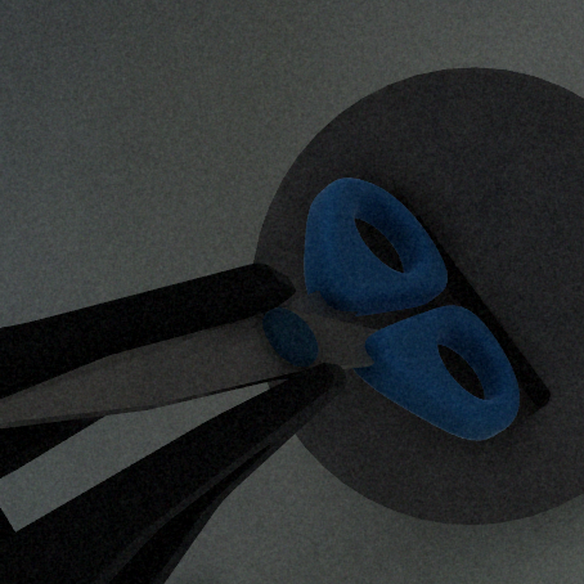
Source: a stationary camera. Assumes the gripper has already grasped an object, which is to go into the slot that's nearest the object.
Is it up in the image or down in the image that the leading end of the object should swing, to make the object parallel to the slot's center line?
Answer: Down

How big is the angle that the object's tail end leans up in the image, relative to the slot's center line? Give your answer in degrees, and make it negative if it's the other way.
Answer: -8

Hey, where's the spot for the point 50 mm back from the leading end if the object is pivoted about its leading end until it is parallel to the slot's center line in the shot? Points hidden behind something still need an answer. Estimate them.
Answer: (391, 286)

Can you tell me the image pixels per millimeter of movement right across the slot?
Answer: 4.1

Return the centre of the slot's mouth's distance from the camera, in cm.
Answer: 19.4 cm

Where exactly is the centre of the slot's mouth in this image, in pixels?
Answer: (460, 303)

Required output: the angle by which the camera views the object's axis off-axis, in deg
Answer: 22°

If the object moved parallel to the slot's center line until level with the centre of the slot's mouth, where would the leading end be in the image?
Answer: (459, 301)

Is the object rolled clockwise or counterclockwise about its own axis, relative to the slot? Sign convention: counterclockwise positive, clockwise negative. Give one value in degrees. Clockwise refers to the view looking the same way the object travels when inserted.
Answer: -4

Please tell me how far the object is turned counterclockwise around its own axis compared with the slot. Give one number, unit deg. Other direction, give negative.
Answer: -4

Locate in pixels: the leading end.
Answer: (456, 300)

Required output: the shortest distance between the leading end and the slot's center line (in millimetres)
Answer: 0.5 mm
